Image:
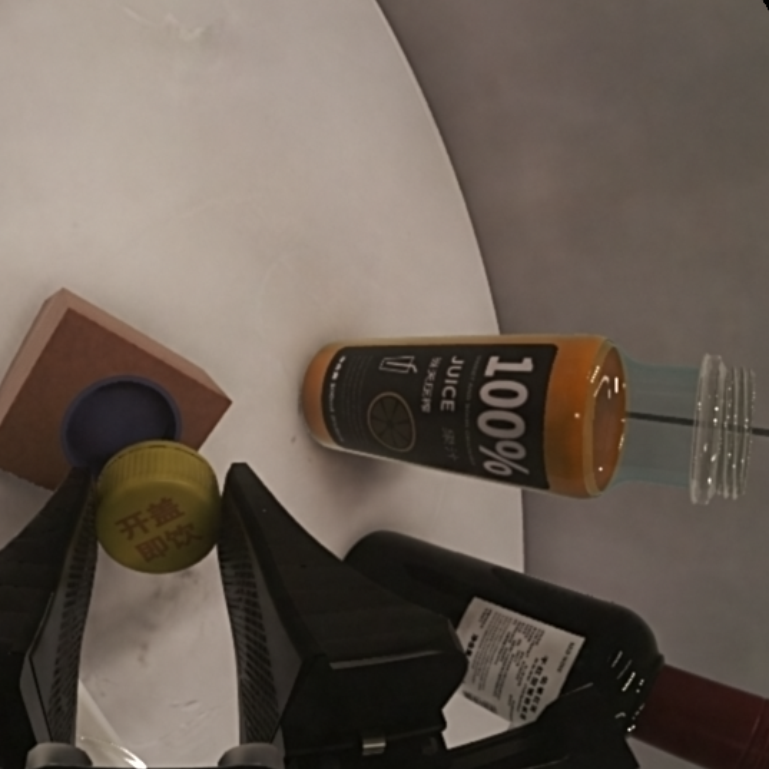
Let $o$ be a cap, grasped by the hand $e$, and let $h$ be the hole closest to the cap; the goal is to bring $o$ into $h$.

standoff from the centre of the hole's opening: 22 mm
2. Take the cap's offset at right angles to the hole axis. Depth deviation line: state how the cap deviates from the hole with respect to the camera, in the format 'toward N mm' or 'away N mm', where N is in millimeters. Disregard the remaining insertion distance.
away 8 mm
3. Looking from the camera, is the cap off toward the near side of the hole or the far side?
Far side
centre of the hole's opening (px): (122, 433)
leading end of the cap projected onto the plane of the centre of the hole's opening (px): (141, 451)
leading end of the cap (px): (157, 492)
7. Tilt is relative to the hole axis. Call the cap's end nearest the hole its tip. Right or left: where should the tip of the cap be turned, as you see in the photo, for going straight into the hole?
left
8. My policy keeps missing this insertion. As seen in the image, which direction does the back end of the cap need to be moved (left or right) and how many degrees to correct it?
Right, 12 degrees
